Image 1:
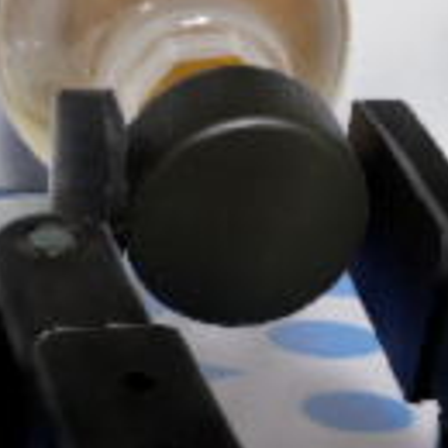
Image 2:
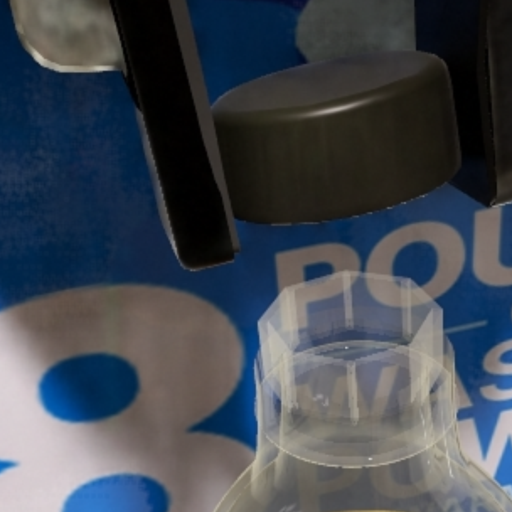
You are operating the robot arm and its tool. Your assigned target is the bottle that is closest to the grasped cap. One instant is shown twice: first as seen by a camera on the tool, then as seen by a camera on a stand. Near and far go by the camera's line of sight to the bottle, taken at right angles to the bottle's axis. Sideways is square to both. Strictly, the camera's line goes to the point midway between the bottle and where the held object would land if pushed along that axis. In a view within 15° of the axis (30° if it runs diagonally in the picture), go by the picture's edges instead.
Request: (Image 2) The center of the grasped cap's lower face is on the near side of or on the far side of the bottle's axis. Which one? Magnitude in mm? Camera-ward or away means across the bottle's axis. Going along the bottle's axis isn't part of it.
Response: 0.2 mm to the far side
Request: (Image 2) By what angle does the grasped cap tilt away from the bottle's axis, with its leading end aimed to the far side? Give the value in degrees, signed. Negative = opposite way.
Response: -9.7
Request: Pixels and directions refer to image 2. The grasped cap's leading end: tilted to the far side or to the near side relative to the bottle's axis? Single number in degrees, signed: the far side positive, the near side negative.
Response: -9.7
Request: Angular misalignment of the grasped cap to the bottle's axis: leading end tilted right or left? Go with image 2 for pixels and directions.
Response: Right
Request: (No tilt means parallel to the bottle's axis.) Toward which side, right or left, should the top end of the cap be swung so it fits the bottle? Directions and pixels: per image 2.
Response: right
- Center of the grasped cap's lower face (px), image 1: x=231, y=175
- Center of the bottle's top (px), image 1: x=212, y=130
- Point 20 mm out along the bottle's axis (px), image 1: x=230, y=173
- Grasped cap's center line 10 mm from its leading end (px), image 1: x=244, y=215
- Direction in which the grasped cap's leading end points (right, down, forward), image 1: [0.01, -0.42, 0.91]
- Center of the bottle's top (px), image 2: x=347, y=314
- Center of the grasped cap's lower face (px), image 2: x=338, y=183
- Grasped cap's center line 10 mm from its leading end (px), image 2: x=326, y=106
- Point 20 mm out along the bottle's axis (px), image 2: x=340, y=182
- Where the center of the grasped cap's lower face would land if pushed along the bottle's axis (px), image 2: x=345, y=313
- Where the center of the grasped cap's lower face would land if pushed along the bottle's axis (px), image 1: x=213, y=132
